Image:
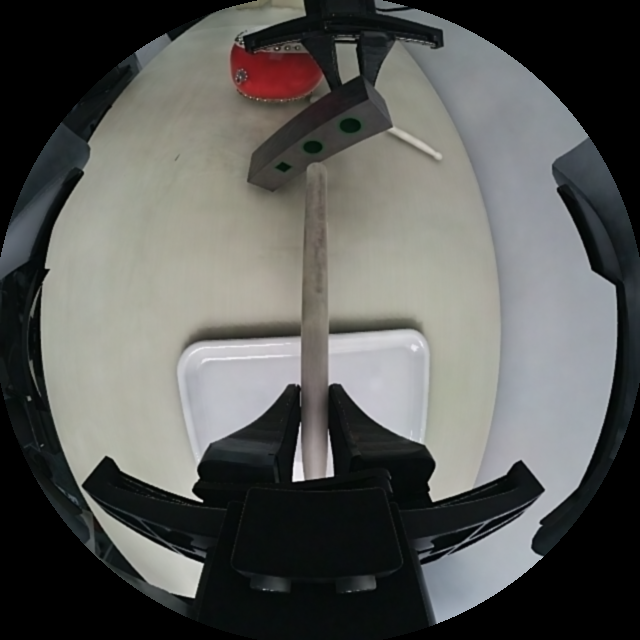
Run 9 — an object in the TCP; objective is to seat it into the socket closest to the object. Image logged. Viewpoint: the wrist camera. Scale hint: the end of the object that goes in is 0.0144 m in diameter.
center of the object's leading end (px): (316, 167)
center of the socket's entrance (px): (312, 147)
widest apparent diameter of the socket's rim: 19 px
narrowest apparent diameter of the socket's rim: 12 px
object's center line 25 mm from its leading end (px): (316, 190)
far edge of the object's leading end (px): (316, 174)
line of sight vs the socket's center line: 45 degrees
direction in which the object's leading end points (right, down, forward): [0.00, -0.98, 0.18]
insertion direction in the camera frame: [0.00, -1.00, 0.02]
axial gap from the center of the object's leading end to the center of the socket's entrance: 26 mm
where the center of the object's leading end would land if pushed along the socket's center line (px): (316, 145)
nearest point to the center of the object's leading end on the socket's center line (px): (312, 169)

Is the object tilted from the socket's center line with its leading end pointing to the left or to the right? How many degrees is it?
1 degree right

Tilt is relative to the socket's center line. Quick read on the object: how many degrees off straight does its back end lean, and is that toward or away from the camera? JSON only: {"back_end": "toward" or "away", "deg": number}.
{"back_end": "toward", "deg": 9}

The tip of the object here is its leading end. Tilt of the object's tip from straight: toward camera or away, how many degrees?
Away, 9°

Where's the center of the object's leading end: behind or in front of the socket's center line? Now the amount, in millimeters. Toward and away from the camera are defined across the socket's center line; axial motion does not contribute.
3 mm in front

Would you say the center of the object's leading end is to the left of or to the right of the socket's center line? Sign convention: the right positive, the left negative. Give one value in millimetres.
+3

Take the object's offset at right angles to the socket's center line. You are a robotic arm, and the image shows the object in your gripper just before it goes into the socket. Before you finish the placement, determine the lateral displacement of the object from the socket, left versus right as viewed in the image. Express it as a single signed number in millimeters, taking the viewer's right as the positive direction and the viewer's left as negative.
+3 mm
